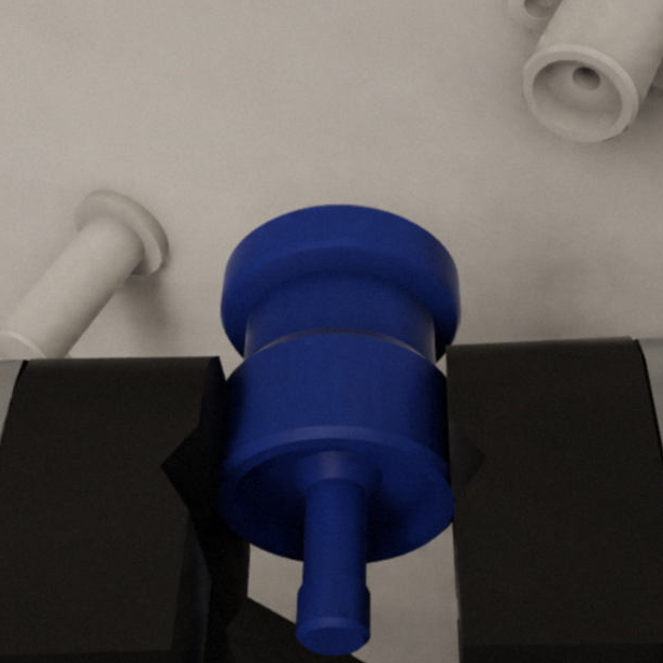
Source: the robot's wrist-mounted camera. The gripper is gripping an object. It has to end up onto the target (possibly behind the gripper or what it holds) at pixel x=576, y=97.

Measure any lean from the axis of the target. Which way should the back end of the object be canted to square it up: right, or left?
It should be canted left.
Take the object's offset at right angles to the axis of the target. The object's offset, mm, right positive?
-7 mm
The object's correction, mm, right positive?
7 mm
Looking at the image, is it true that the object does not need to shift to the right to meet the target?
No
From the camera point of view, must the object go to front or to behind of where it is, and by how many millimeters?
To front, 4 mm
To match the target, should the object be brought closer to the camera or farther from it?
Closer
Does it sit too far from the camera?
Yes.
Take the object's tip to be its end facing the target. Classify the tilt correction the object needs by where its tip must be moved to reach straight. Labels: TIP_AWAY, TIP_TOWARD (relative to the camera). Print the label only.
TIP_TOWARD
